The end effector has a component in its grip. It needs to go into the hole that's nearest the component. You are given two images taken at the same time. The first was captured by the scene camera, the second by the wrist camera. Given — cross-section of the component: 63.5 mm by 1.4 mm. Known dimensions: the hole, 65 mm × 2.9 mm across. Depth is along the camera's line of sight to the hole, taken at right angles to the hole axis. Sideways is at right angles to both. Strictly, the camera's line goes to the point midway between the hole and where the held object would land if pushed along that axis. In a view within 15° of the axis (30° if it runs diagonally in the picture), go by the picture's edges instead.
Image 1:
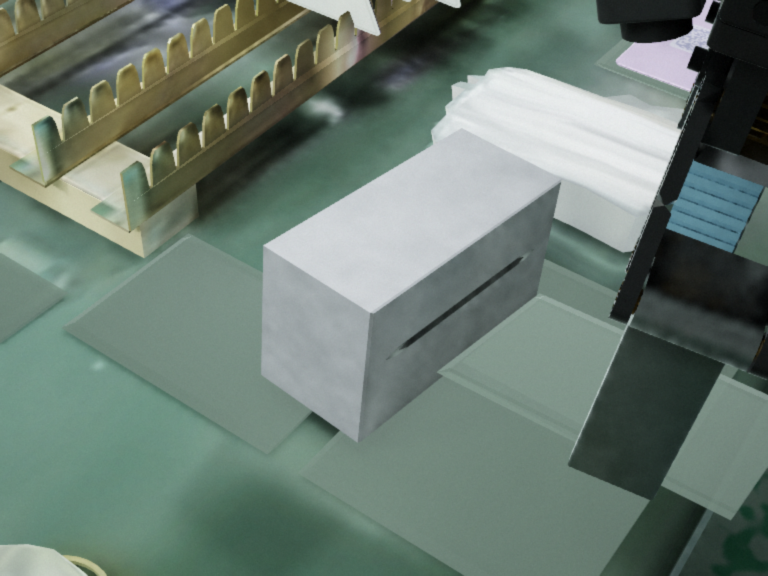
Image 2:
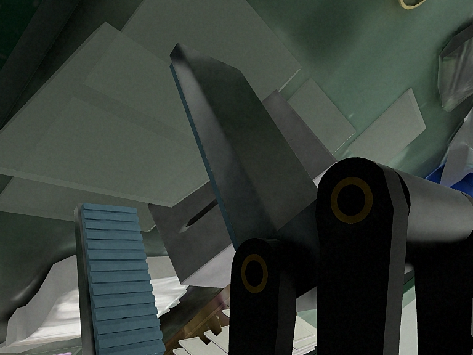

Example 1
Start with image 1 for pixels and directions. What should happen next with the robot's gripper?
Tilt the component's rear end 5.4° toward the bottom of the picture, pivoting on its leading end. Roll it 8.4° anticlockwise, as seen from its rear end. Move the component 4 mm toward the top of the picture and 1 mm toward the viewer. Then guide it straight in.
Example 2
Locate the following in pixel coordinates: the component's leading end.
(491, 330)
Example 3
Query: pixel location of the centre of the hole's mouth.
(464, 300)
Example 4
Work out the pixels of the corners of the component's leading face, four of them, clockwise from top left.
(438, 369), (538, 293), (537, 295), (438, 372)
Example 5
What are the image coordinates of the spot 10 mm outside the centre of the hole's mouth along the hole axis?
(490, 315)
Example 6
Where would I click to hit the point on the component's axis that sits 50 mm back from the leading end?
(636, 398)
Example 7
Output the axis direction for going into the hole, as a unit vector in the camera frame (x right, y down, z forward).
[-0.76, -0.46, 0.46]
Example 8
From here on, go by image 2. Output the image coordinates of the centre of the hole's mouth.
(232, 188)
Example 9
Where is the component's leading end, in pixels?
(218, 174)
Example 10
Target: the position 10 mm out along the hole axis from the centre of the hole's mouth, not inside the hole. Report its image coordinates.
(221, 183)
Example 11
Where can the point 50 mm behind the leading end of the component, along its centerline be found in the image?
(141, 145)
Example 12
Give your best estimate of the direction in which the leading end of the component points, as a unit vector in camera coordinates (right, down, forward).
[0.52, 0.20, 0.83]
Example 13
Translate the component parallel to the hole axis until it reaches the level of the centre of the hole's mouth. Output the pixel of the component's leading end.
(231, 181)
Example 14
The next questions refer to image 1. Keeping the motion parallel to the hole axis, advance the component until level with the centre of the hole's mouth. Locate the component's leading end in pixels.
(460, 311)
